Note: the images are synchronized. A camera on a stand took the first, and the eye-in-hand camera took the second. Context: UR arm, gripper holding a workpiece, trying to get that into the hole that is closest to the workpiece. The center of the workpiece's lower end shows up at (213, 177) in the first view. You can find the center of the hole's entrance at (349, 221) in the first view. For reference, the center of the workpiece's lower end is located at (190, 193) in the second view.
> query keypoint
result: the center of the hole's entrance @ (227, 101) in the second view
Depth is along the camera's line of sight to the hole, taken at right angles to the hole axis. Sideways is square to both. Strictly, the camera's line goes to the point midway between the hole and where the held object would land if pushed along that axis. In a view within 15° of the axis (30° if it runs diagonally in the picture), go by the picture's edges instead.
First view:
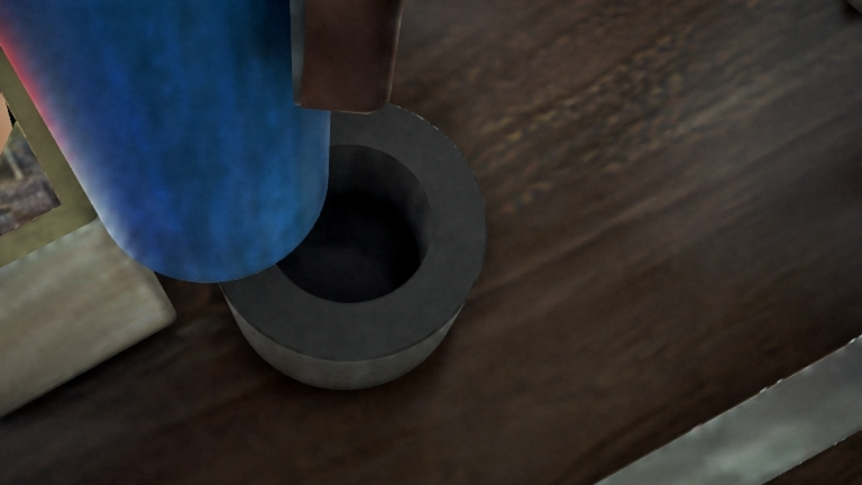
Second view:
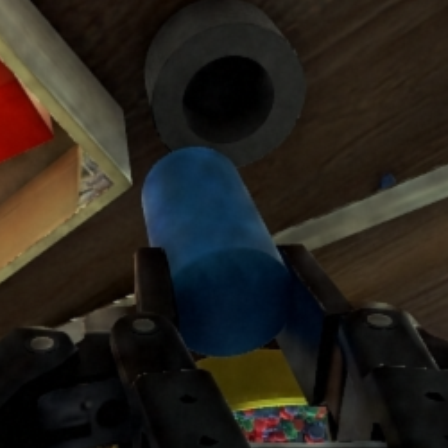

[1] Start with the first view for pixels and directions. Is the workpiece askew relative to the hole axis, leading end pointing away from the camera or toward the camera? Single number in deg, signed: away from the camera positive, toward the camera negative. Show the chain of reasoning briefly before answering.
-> If it were straight, the workpiece would be seen about 24° from end-on
It's seen about 27° from end-on
Its tail end leans 27 - 24 = 3° away from the camera, so its leading end points toward the camera
So: -3

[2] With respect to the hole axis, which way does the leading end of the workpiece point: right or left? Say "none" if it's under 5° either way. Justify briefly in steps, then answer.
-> Leading end at (213, 177)
30 mm back along its center line: (179, 38)
If it were straight, that would be at (172, 55)
The difference has a component of 8.2 px right
At about 10.86 px/mm, that's 8.2 / 10.86 = 0.8 mm
Its tail end leans asin(0.8 / 30) = 2° that way, so its leading end points left
So: none

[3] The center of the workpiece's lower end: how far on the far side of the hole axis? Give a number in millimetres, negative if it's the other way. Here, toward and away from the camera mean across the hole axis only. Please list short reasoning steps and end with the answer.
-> The first view: leading end at (213, 177), hole at (349, 221)
The second view: leading end at (190, 193), hole at (227, 101)
Let g be the gap along the axis, d the offset away from the first view's camera, and s the offset to the right in the first view
s ≈ -19.0 mm
In the first view it looks 4.6 mm out along the axis: 0.33 g + 0.93 d + 0.17 s = 4.6
In the second view it looks 18.8 mm out along the axis: 0.4 g - 0.9 d + 0.19 s = 18.8
Solving: g = 41.7 mm, d = -6.4 mm
So: -6.4

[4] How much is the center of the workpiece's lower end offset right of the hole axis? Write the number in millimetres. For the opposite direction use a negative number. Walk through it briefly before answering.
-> Leading end at (213, 177), hole at (349, 221)
Gap along the axis ≈ 41.6 mm
Pushed straight in, it lands at (245, 269)
Its miss has a component of 109.3 px left
Scale that way ≈ 5.75 px/mm
Offset = 109.3 / 5.75 = 19.0 mm
So: -19.0
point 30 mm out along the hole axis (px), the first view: (353, 152)
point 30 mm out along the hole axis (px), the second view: (245, 138)
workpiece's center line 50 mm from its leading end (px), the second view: (220, 282)
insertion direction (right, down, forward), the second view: [0.04, -0.58, 0.81]
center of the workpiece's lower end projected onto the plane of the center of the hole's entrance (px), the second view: (175, 135)
